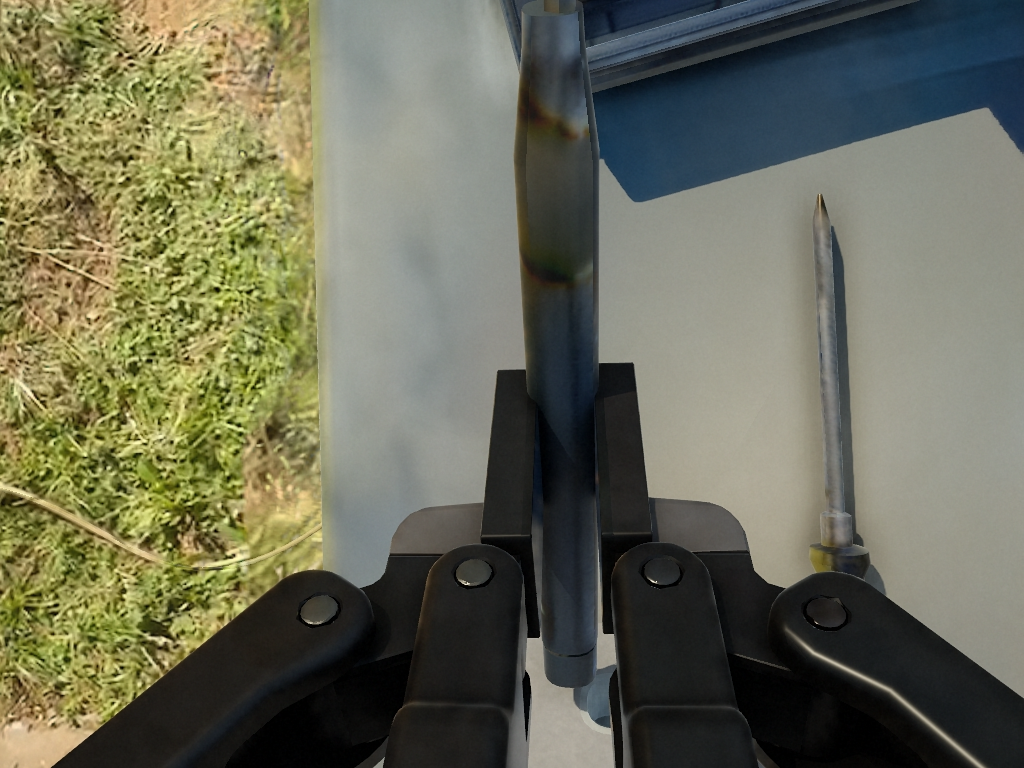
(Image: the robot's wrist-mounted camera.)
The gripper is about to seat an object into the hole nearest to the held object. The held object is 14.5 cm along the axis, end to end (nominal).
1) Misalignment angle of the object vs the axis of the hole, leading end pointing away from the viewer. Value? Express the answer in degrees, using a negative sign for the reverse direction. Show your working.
If it were straight, the object would be seen about 39° from end-on
It's seen about 35° from end-on
Its back end leans 39 - 35 = 4° toward the viewer, so its leading end points away from the viewer
=> 4
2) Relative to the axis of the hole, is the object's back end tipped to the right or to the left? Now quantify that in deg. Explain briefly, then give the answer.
Leading end at (570, 668)
50 mm back along its center line: (566, 493)
If it were straight, that would be at (564, 479)
The difference has a component of 2.2 px to the right
At about 5.77 px/mm, that's 2.2 / 5.77 = 0.4 mm
Its back end leans asin(0.4 / 50) = 0° that way
=> 0 degrees
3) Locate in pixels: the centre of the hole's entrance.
(616, 703)
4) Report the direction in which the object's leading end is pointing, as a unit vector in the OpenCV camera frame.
[0.05, 0.79, 0.61]
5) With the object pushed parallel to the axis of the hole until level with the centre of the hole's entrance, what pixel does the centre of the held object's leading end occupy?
(571, 702)
